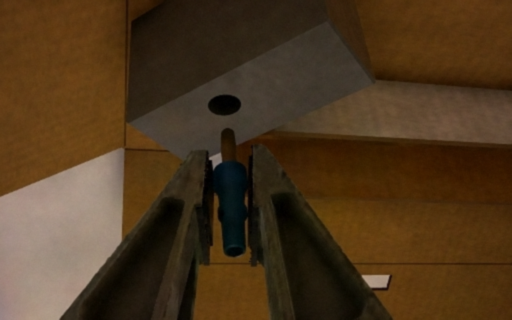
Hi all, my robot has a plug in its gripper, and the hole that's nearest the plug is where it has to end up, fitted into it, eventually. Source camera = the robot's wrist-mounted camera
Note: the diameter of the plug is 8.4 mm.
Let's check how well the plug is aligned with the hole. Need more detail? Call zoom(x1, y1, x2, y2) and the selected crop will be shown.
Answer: zoom(150, 40, 330, 220)
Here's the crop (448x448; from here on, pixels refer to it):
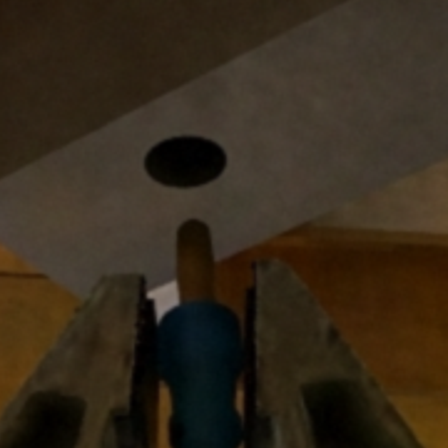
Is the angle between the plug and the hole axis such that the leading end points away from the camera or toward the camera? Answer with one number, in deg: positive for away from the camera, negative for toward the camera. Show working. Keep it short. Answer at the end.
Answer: Leading end at (192, 224)
20 mm back along its center line: (201, 365)
If it were straight, that would be at (204, 385)
The difference has a component of 17.8 px toward the camera
At about 5.13 px/mm, that's 17.8 / 5.13 = 3.5 mm
Its rear end leans asin(3.5 / 20) = 10° that way, so its leading end points away from the camera
So: 10
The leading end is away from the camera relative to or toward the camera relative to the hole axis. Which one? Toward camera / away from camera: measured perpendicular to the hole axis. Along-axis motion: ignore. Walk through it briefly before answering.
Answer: Leading end at (192, 224), hole at (185, 162)
Gap along the axis ≈ 7.2 mm
Pushed straight in, it lands at (189, 172)
Its miss has a component of 10.3 px away from the camera
Scale that way ≈ 5.73 px/mm
Offset = 10.3 / 5.73 = 1.8 mm
So: Away
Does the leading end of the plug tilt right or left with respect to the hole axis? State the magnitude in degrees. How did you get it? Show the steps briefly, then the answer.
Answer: Leading end at (192, 224)
20 mm back along its center line: (201, 365)
If it were straight, that would be at (204, 385)
The difference has a component of 1.5 px left
At about 10.12 px/mm, that's 1.5 / 10.12 = 0.1 mm
Its rear end leans asin(0.1 / 20) = 0° that way
So: 0°
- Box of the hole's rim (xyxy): [144, 135, 226, 188]
